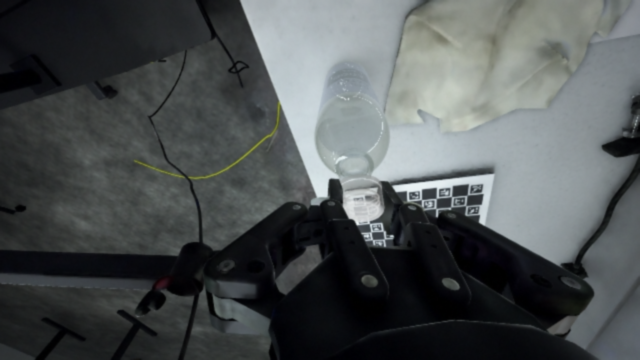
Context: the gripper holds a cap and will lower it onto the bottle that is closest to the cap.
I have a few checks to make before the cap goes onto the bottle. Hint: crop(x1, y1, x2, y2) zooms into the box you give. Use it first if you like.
crop(320, 140, 420, 240)
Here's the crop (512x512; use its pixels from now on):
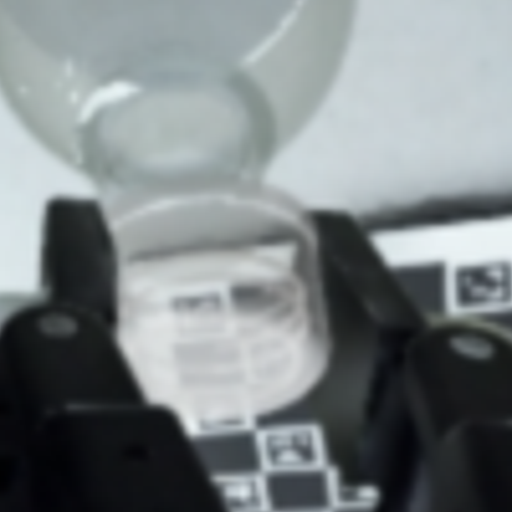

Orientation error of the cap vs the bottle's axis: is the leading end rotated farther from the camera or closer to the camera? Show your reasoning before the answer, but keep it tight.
If it were straight, the cap would be seen about 37° from end-on
It's seen about 55° from end-on
Its rear end leans 55 - 37 = 18° farther from the camera, so its leading end points closer to the camera
So: closer
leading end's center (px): (199, 245)
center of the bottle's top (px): (175, 147)
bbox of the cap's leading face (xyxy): [86, 174, 316, 305]
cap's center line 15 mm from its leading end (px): (207, 340)
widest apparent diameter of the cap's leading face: 230 px
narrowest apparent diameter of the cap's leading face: 130 px
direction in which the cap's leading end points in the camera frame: [0.03, -0.80, 0.60]
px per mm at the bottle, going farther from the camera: 5.5
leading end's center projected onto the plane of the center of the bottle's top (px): (188, 145)
